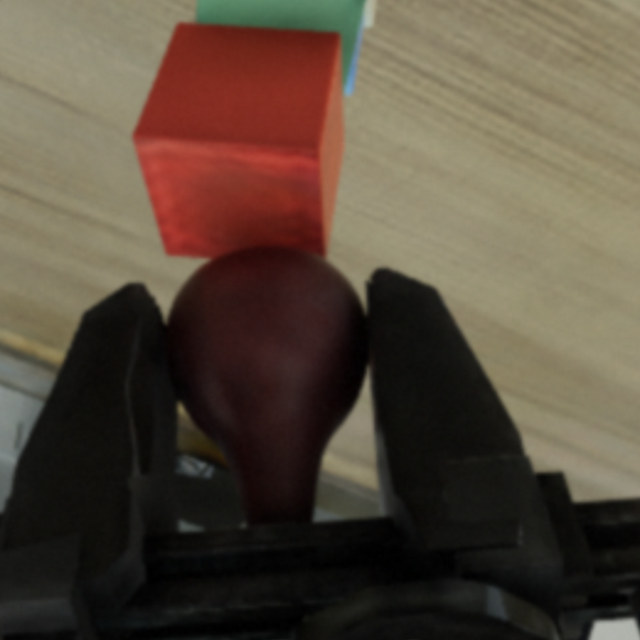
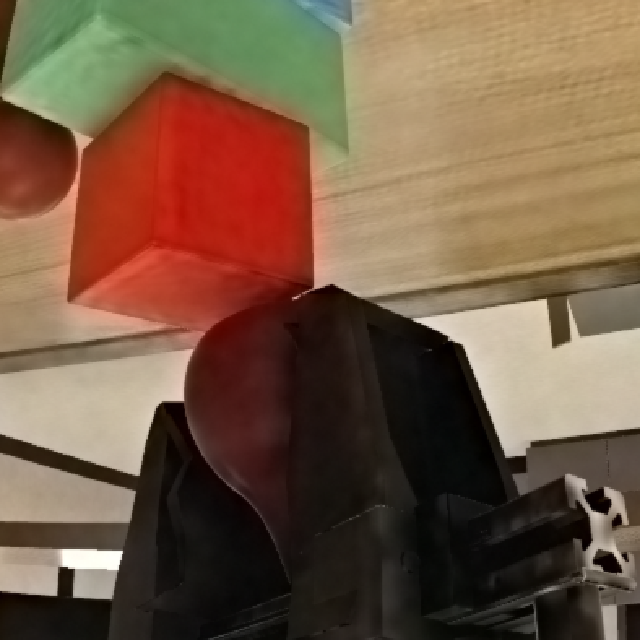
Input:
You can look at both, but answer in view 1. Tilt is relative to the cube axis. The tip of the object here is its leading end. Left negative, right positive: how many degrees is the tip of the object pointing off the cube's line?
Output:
-13°

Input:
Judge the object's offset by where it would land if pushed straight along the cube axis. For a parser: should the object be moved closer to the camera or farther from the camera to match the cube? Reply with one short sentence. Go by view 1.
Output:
It should be moved closer to the camera.

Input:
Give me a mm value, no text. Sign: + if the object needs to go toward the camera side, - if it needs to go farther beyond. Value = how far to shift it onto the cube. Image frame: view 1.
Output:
13.2

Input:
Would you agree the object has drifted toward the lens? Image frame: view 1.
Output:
No

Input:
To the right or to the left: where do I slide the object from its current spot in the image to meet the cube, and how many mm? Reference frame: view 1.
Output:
To the left, 8.4 mm

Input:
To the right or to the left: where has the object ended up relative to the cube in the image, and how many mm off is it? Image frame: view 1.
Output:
To the right, 8.4 mm
